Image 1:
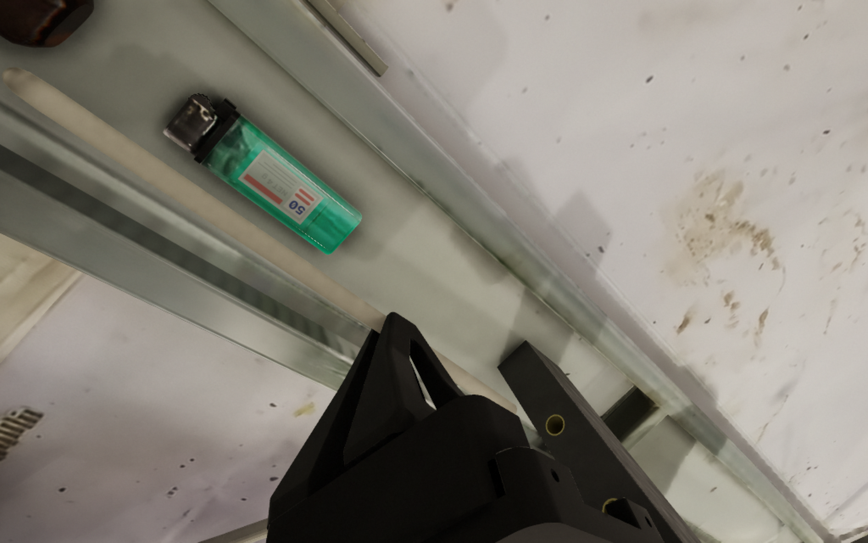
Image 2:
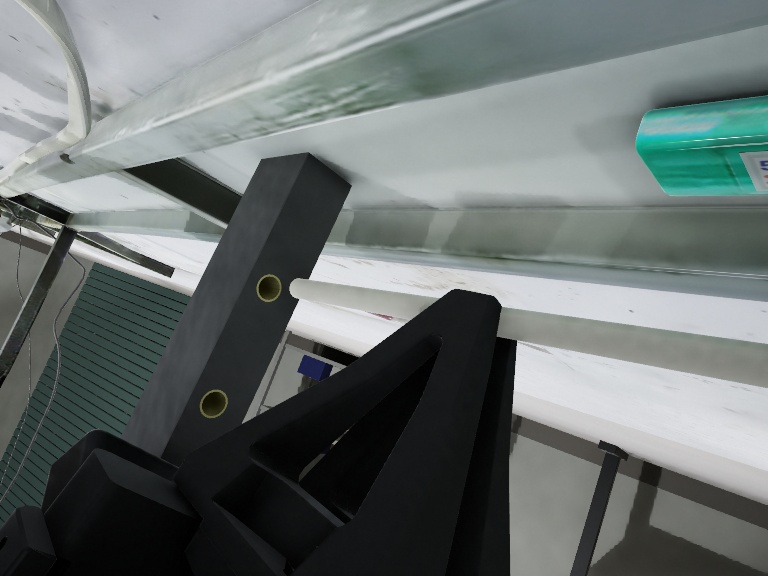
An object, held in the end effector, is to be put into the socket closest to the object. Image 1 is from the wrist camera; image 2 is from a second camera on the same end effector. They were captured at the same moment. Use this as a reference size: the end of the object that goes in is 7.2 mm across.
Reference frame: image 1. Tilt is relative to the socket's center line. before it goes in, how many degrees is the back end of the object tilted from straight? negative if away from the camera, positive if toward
-2°
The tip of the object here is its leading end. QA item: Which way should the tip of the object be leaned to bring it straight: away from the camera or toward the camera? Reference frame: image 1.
The tip should be leaned 2° away from the camera.
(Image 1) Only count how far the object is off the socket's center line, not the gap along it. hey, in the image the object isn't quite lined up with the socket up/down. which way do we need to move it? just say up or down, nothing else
up
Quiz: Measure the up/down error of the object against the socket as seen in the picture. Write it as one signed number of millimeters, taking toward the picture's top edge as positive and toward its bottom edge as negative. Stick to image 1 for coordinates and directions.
-6.2 mm
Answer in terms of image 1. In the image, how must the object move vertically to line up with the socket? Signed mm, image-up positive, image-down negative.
+6.2 mm
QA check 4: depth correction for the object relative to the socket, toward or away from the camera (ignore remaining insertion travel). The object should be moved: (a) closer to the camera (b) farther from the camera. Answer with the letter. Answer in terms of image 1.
a
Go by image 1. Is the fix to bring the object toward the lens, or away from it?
Toward the lens, 3.3 mm.
